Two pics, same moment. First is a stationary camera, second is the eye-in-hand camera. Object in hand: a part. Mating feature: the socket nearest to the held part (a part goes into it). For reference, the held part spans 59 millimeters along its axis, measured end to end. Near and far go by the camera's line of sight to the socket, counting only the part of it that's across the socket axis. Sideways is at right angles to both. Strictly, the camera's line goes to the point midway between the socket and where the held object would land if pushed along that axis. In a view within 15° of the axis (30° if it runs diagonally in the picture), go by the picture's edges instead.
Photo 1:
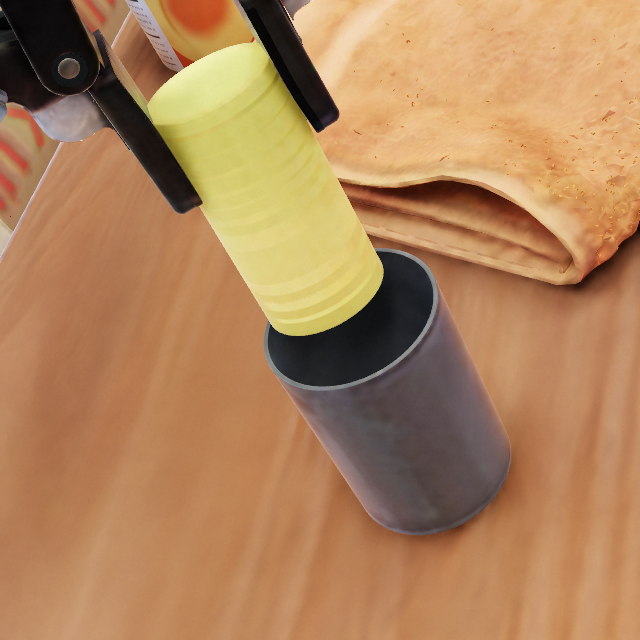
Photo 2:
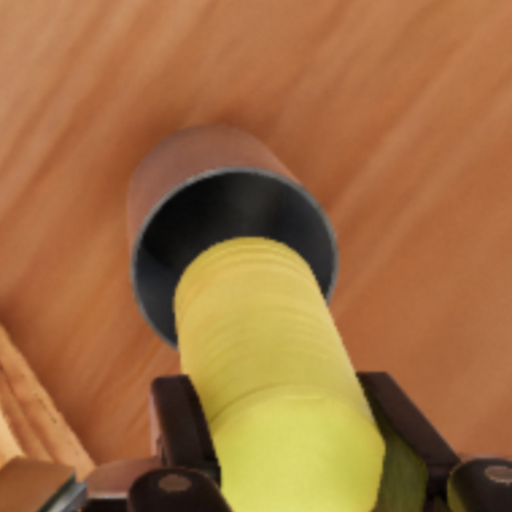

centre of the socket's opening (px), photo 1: (348, 316)
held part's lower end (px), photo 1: (326, 293)
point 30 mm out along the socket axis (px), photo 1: (298, 226)
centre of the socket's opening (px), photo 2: (233, 269)
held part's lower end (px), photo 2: (245, 301)
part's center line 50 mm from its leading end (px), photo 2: (283, 442)
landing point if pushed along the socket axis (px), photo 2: (242, 294)
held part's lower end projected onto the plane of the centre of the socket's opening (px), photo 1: (333, 306)
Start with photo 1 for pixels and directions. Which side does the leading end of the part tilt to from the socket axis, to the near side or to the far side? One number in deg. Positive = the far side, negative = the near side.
-9
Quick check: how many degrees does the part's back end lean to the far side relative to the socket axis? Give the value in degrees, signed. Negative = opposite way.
+9
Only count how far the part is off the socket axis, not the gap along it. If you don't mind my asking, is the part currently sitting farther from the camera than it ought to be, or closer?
farther
